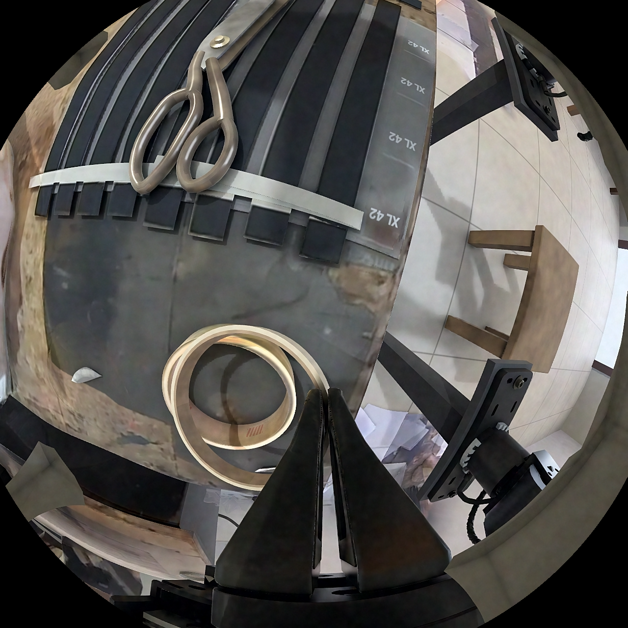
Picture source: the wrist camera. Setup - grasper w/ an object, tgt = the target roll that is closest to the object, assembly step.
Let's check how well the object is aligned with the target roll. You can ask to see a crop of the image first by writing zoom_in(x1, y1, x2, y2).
zoom_in(40, 170, 410, 540)
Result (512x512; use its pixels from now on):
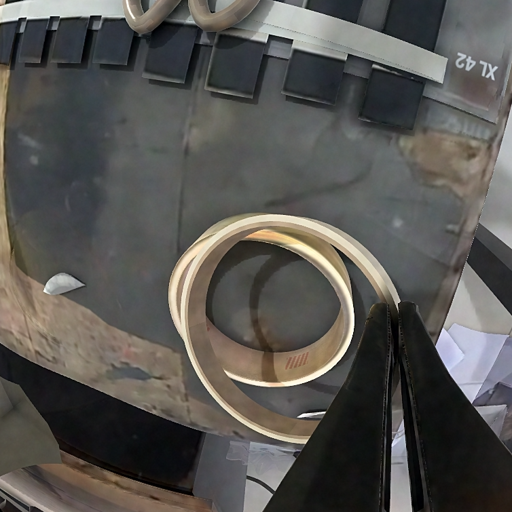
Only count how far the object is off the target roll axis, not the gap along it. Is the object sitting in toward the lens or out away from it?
in
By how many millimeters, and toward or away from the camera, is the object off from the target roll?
19.1 mm toward the camera.
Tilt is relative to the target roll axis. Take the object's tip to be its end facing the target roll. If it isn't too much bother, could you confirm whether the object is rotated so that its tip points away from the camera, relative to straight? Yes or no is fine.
Yes
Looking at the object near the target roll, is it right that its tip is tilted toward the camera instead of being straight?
No
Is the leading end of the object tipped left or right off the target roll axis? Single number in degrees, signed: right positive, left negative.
21
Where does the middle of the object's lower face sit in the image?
(289, 330)
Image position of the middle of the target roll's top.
(256, 321)
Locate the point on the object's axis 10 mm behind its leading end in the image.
(278, 338)
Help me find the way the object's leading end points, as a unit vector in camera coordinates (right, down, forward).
[0.14, 0.08, 0.99]
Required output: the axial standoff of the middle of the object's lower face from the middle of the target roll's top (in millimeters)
25.3 mm
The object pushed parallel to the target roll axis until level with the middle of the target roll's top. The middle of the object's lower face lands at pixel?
(295, 296)
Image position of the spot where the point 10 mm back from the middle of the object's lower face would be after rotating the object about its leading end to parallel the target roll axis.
(287, 347)
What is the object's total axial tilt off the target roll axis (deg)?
25 degrees
